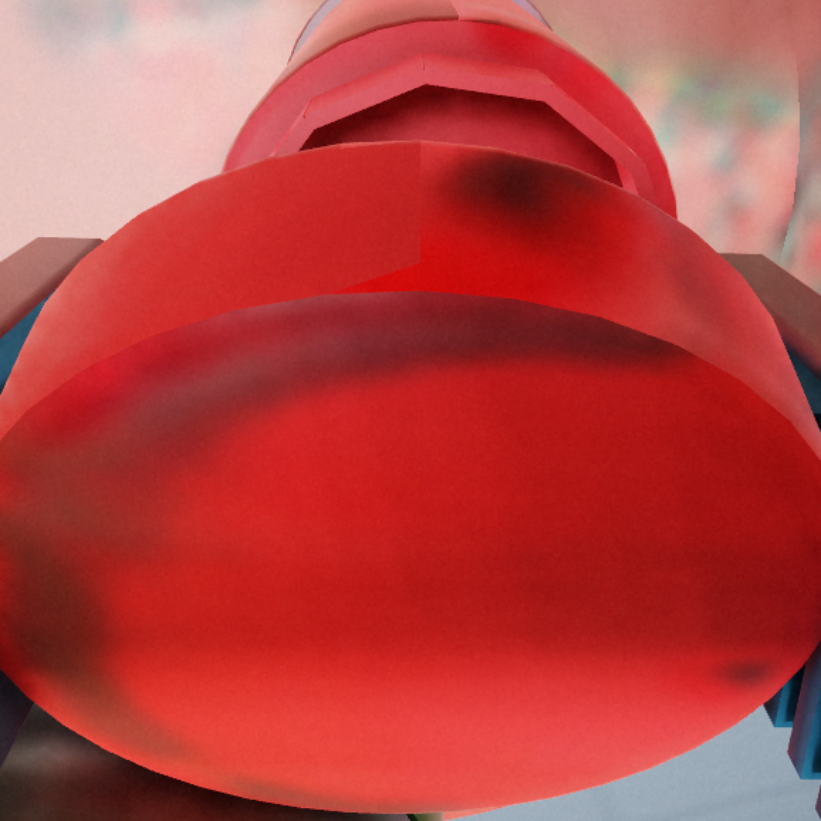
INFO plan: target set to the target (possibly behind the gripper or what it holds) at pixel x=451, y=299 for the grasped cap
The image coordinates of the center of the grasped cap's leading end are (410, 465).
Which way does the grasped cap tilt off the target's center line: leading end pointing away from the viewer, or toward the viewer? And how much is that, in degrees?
toward, 15°
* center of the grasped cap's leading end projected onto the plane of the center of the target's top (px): (408, 301)
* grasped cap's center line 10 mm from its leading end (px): (408, 602)
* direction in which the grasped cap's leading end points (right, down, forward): [-0.02, -0.63, 0.78]

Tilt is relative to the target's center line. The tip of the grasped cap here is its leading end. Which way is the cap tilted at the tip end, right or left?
Right

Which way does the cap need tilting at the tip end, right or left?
Left
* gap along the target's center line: 27 mm
